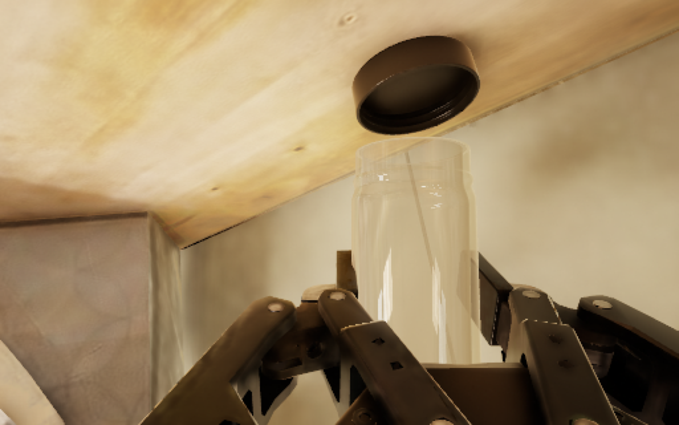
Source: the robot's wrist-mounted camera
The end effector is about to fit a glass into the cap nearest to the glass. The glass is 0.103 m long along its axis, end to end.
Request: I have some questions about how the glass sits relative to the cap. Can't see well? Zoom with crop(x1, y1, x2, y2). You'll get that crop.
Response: crop(230, 0, 640, 410)
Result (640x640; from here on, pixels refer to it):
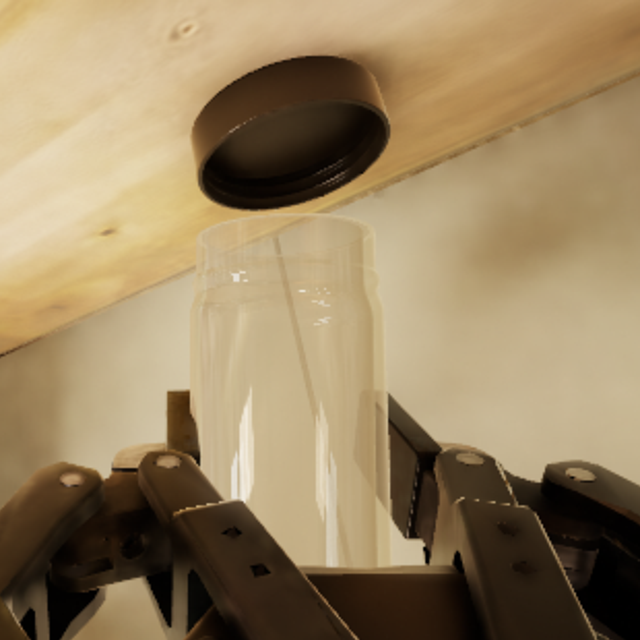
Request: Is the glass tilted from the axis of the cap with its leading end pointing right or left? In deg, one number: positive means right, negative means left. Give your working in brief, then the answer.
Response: Leading end at [283, 237]
50 mm back along its center line: [286, 435]
If it were straight, that would be at [328, 432]
The difference has a component of 43.7 px left
At about 4.23 px/mm, that's 43.7 / 4.23 = 10.3 mm
Its rear end leans asin(10.3 / 50) = 12° that way, so its leading end points right
Final answer: +12
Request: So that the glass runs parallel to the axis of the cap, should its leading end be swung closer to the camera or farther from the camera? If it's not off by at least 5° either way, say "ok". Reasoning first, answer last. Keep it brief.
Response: If it were straight, the glass would be seen about 67° from end-on
It's seen about 76° from end-on
Its rear end leans 76 - 67 = 9° farther from the camera, so its leading end points closer to the camera
Final answer: farther
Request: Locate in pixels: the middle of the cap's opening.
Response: [292, 163]
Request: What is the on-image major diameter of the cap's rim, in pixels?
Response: 192 px
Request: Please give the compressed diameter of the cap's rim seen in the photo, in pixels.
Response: 93 px
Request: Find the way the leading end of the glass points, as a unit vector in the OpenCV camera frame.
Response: [0.00, -1.00, 0.09]
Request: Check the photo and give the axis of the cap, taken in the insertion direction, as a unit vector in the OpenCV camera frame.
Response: [-0.16, -0.95, 0.29]
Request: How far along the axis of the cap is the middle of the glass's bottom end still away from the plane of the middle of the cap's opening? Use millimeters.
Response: 19.8 mm
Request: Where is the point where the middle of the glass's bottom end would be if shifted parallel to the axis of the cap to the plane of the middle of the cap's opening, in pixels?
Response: [267, 170]
